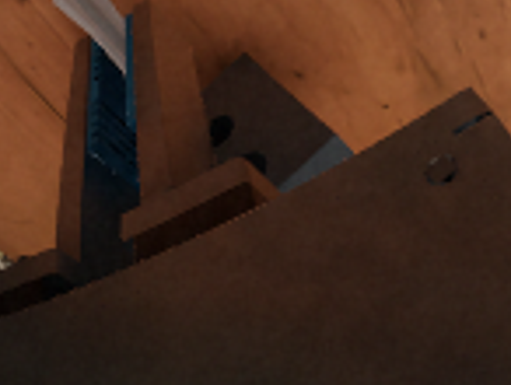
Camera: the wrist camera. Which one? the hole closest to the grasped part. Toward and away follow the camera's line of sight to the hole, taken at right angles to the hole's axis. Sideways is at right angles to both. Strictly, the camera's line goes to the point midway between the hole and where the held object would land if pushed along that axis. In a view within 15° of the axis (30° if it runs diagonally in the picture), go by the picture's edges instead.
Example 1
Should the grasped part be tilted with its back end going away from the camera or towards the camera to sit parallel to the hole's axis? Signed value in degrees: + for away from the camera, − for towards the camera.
-1
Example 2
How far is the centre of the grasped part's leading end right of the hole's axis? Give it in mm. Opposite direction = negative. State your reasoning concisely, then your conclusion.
Leading end at [200, 129], hole at [216, 131]
Gap along the axis ≈ 2.7 mm
Pushed straight in, it lands at [205, 134]
Its miss has a component of 10.4 px left
Scale that way ≈ 3.1 px/mm
Offset = 10.4 / 3.1 = 3.4 mm
Answer: -3.4
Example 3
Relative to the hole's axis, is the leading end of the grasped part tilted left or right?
Left
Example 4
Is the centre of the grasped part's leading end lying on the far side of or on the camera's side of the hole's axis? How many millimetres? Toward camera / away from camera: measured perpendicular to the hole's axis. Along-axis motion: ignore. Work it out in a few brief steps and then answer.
Leading end at [200, 129], hole at [216, 131]
Gap along the axis ≈ 2.7 mm
Pushed straight in, it lands at [205, 134]
Its miss has a component of 5.7 px away from the camera
Scale that way ≈ 1.86 px/mm
Offset = 5.7 / 1.86 = 3.1 mm
Answer: Far side, 3.1 mm
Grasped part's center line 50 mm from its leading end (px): [101, 20]
